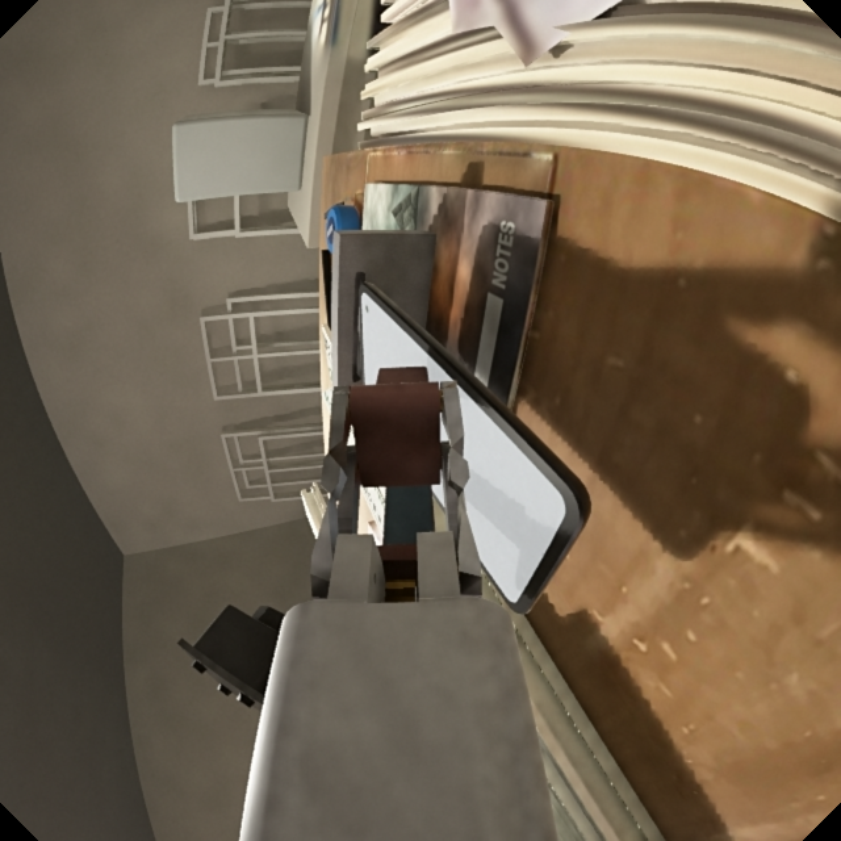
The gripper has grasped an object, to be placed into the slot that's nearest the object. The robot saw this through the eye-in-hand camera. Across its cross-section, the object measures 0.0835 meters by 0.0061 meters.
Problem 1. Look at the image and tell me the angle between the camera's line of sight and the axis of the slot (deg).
29
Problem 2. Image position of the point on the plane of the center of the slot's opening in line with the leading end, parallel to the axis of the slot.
[354, 326]
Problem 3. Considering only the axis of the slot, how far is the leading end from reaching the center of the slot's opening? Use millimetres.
20.7 mm
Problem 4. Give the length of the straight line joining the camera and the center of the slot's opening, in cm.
27.6 cm
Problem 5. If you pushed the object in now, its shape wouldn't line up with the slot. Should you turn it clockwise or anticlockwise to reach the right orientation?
Turn it clockwise.
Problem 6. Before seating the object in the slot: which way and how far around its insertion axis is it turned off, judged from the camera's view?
counterclockwise 5°
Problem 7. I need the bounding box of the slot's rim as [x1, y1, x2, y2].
[352, 271, 365, 382]
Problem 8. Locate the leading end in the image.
[364, 338]
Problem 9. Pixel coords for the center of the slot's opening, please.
[358, 330]
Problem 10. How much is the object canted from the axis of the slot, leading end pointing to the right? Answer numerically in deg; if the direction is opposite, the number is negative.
-1
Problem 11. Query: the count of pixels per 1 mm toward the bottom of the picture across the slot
1.3
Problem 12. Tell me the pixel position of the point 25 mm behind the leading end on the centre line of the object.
[378, 355]
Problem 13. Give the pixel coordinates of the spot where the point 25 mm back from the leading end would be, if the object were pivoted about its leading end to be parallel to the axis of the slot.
[377, 354]
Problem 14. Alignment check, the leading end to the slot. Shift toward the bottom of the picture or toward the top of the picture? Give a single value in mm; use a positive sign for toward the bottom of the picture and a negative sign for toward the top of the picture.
3.3
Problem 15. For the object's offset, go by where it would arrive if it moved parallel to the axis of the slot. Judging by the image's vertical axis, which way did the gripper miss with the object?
Up
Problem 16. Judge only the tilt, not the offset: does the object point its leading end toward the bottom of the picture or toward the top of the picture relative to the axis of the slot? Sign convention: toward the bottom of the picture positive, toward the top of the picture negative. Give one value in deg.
-3
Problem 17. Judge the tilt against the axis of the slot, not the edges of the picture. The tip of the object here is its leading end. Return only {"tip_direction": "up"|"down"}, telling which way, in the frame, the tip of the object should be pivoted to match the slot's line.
{"tip_direction": "down"}
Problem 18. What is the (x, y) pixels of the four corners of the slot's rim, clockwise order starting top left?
[355, 271], [365, 271], [361, 381], [352, 382]
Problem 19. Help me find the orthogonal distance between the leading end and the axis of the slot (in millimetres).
3.9
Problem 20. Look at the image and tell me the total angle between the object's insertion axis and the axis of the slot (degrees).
3
